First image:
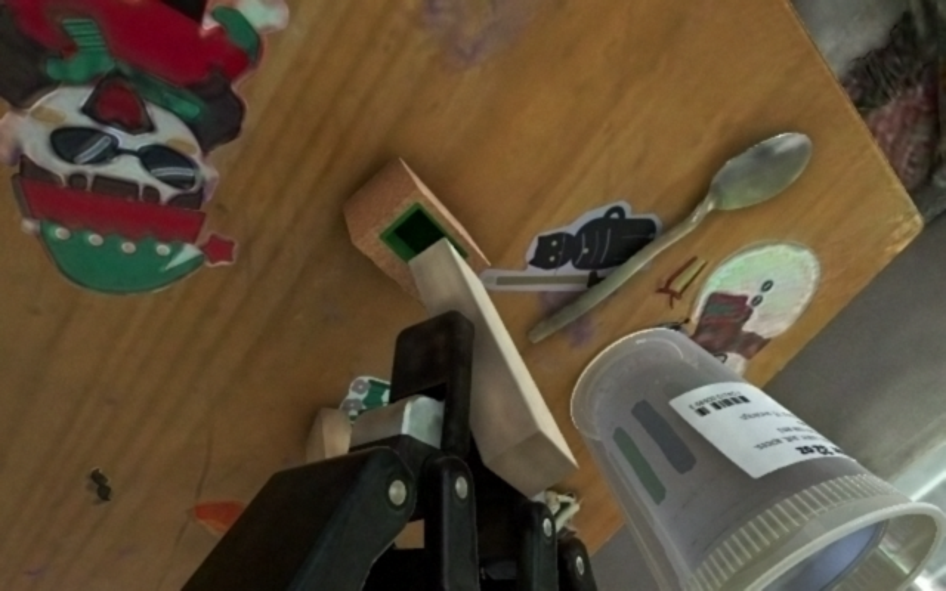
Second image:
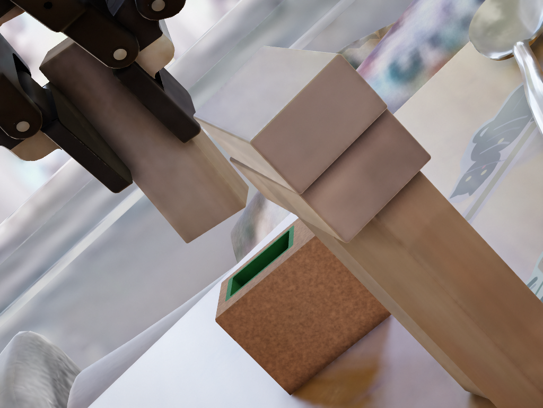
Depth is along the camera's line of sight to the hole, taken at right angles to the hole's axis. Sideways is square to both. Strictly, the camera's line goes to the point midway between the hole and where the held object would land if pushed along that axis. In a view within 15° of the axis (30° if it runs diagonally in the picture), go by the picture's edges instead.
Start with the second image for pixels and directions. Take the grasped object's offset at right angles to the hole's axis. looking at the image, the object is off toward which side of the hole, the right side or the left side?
the right side
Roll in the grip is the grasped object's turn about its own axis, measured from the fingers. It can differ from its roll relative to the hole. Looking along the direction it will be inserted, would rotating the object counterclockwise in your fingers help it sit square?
Yes
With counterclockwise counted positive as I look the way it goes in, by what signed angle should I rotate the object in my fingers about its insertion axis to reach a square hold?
6°
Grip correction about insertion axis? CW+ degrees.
-6°
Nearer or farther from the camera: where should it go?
nearer
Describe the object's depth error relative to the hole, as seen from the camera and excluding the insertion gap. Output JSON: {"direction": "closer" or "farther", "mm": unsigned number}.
{"direction": "farther", "mm": 1.5}
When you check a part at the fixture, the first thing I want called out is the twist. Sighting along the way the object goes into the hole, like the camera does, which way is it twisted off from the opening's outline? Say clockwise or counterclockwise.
clockwise
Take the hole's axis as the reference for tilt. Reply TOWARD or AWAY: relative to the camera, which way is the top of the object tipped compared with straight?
TOWARD
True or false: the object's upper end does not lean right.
false
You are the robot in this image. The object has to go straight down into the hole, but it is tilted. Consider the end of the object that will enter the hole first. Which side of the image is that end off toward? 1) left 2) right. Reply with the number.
1
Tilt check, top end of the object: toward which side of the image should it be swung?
Left
